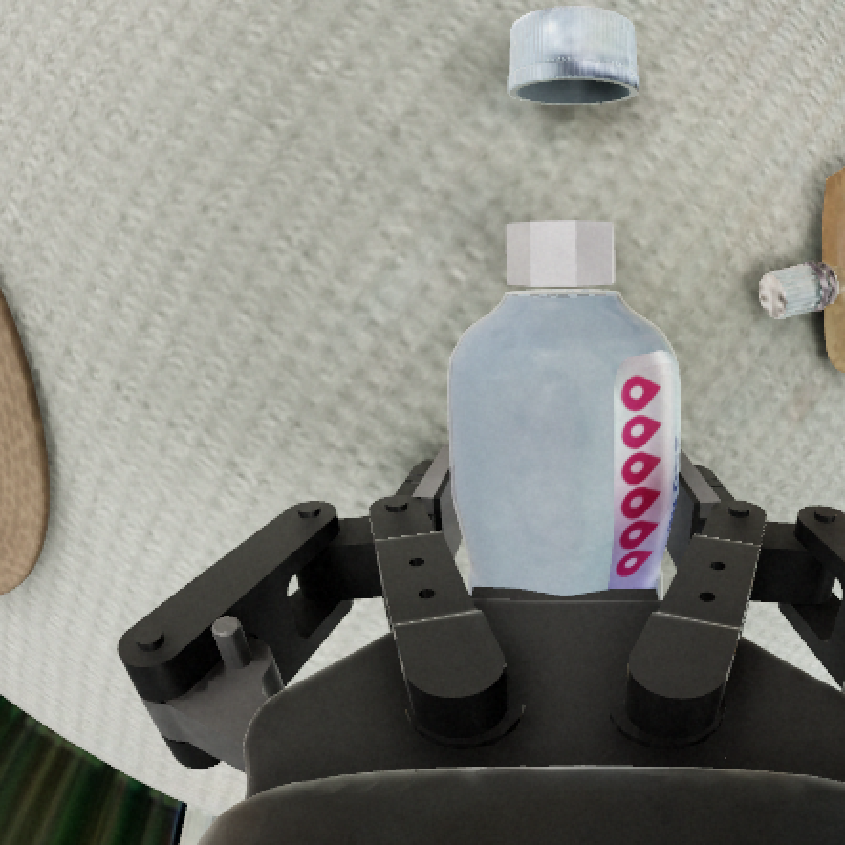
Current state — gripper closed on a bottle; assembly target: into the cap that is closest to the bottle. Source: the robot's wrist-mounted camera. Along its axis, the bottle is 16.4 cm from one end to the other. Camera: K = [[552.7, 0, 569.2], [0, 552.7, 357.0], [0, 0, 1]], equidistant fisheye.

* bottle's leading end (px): x=561, y=222
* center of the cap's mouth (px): x=573, y=92
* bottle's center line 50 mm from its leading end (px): x=562, y=432
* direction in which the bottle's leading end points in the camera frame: [0.00, -0.98, -0.20]
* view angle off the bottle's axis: 88°
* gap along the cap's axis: 31.3 mm
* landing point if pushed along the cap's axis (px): x=561, y=88

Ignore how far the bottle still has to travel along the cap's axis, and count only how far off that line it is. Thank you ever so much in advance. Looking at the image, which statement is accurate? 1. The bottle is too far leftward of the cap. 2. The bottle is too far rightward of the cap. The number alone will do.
1

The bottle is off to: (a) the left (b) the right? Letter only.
a

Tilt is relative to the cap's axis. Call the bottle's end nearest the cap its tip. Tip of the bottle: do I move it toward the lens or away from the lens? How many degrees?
Toward the lens, 3°

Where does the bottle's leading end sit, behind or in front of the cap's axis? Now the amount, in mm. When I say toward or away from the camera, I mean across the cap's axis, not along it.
in front, 4.0 mm

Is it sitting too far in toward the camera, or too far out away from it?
Too far in toward the camera
